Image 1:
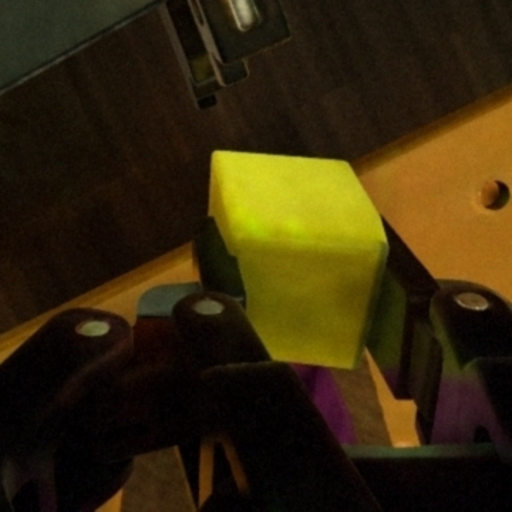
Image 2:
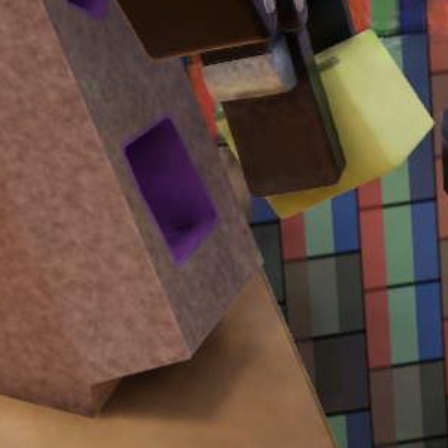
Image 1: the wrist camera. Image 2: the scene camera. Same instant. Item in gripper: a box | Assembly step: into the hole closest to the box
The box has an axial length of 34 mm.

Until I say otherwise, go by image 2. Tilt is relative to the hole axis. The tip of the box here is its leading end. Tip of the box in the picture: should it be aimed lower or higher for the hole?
higher
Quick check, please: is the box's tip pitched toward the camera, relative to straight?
No
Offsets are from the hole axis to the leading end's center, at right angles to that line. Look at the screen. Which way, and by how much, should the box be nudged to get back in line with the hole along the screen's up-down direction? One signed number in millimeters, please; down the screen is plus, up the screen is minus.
+1.8 mm
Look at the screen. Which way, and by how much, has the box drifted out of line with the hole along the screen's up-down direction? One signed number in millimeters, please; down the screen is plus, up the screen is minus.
-1.8 mm
